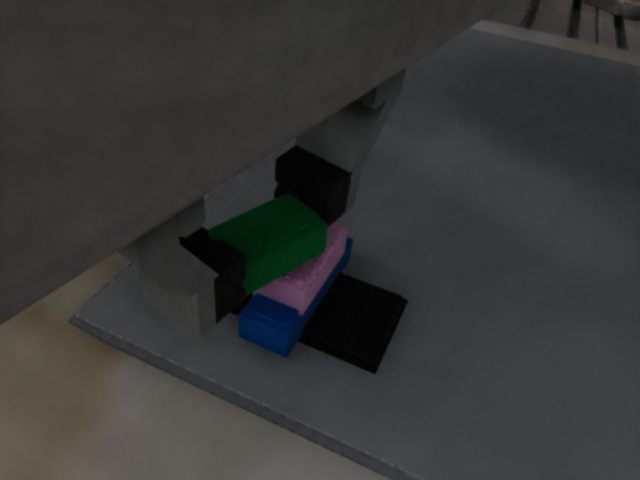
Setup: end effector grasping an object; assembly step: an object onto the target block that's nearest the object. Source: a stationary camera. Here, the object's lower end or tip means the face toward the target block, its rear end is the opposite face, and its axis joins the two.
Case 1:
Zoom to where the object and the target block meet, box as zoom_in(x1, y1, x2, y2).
zoom_in(0, 100, 380, 480)
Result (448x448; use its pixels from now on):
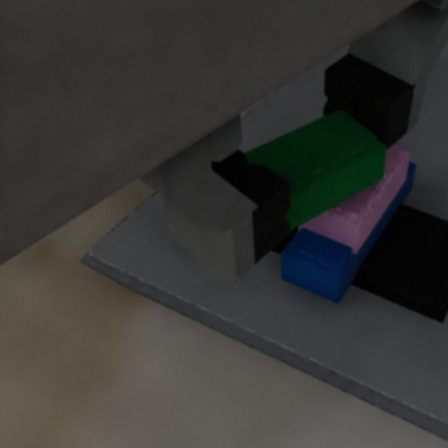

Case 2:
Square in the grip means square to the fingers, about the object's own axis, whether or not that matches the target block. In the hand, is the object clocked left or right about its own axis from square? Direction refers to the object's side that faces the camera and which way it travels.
left

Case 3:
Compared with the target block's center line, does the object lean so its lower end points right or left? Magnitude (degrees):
1.6 deg right

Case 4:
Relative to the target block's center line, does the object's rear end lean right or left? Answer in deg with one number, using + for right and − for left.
-1.6

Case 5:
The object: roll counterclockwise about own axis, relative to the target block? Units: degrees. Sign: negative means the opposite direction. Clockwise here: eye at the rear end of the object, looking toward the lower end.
-23.7

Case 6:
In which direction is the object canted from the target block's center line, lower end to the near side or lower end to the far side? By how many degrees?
3.2 deg to the far side

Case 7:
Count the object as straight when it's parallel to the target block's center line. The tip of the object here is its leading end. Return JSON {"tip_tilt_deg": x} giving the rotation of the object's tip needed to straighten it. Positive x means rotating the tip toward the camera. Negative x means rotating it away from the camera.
{"tip_tilt_deg": 3.2}

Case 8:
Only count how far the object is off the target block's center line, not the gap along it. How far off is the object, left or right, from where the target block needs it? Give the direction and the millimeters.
12 mm left

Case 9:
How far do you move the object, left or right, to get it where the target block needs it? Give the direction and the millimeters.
12 mm right

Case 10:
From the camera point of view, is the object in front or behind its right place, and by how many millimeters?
In front, 16 mm

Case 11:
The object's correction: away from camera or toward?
Away from the camera.
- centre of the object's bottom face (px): [306, 188]
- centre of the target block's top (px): [358, 170]
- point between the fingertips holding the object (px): [307, 185]
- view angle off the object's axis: 45.1 deg
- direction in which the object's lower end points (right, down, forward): [-0.07, 0.74, 0.67]
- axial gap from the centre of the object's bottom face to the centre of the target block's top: 7 mm
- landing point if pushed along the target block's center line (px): [305, 210]
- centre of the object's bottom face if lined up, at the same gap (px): [360, 149]
